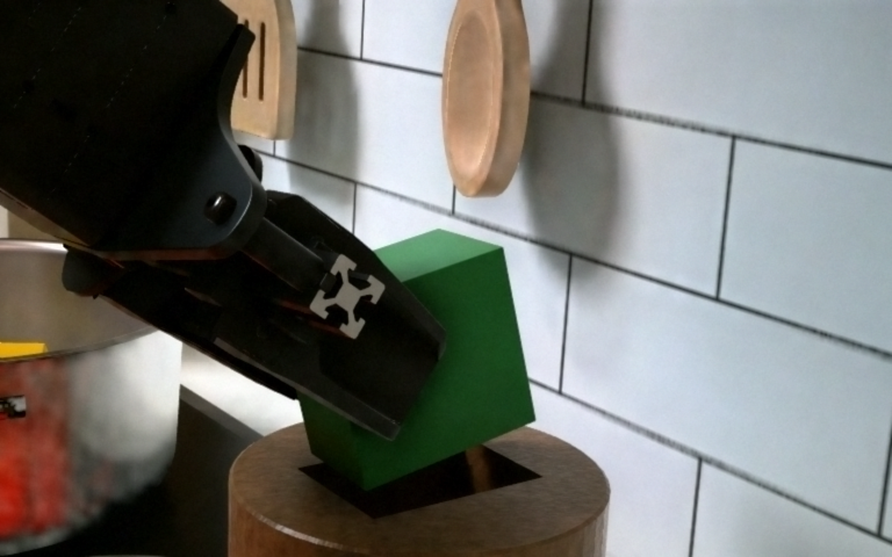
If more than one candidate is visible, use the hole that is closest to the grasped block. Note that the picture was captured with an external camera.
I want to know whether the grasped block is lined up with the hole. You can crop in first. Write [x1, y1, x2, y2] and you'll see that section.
[190, 117, 630, 557]
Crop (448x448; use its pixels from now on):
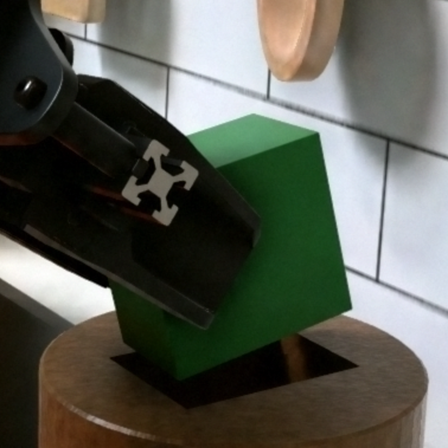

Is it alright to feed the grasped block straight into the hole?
No. Tilt the grasped block's tail end 13 degrees right and 3 degrees away from the camera, pivoting on its leading end. Twist it 7 degrees counterclockwise, as seen from its tail end. Then slide it straight in.
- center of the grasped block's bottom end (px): (237, 326)
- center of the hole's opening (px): (234, 362)
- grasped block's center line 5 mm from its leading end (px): (231, 303)
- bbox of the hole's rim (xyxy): [108, 321, 360, 409]
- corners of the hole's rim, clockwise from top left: (108, 357), (275, 321), (360, 366), (187, 409)
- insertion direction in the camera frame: [-0.04, 0.97, 0.25]
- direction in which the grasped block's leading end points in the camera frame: [0.19, 0.94, 0.29]
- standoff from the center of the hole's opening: 7.4 mm
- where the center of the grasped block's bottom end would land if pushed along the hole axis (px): (235, 361)
